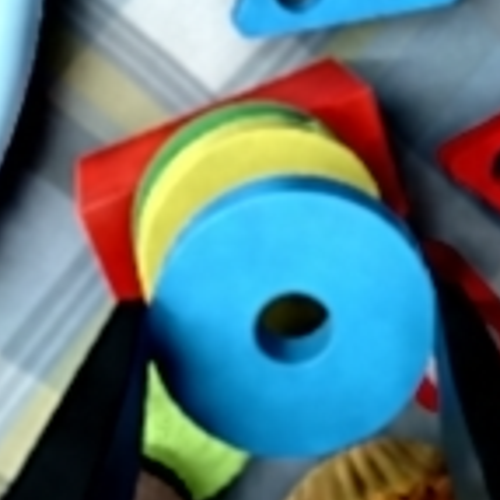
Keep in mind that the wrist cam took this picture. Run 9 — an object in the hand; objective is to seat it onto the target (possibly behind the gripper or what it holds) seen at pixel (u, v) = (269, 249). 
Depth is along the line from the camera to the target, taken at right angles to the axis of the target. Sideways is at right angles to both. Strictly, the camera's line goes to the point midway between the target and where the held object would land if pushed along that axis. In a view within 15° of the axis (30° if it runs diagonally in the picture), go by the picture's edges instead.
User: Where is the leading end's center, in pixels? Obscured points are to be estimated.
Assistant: (294, 302)

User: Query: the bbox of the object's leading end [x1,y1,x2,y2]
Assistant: [155, 172, 429, 427]

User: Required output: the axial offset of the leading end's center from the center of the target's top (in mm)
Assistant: 16.2 mm

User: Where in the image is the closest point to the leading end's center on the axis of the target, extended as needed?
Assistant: (289, 292)

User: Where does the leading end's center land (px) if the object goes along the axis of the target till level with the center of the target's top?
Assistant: (273, 258)

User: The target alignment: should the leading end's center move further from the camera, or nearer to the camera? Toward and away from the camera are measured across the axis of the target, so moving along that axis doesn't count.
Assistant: Nearer

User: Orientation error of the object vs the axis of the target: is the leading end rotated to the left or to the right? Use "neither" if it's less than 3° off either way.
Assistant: Right

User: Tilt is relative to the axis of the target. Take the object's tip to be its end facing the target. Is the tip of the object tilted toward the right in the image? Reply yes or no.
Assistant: yes
